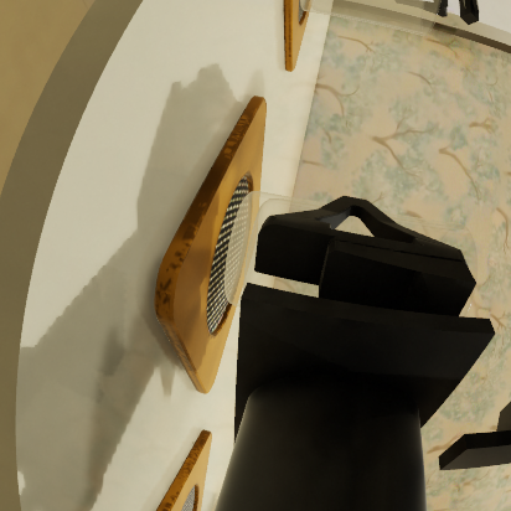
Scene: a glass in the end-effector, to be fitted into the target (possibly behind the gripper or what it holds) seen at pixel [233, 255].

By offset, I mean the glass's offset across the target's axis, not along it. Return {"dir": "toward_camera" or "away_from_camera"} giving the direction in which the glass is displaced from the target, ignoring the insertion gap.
{"dir": "toward_camera"}
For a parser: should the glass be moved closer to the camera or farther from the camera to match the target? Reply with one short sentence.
It should be moved farther from the camera.
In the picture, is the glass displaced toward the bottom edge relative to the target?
No
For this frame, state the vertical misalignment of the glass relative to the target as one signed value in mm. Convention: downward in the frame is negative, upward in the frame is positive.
+5.6 mm
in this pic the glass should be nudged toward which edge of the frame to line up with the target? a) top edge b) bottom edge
b
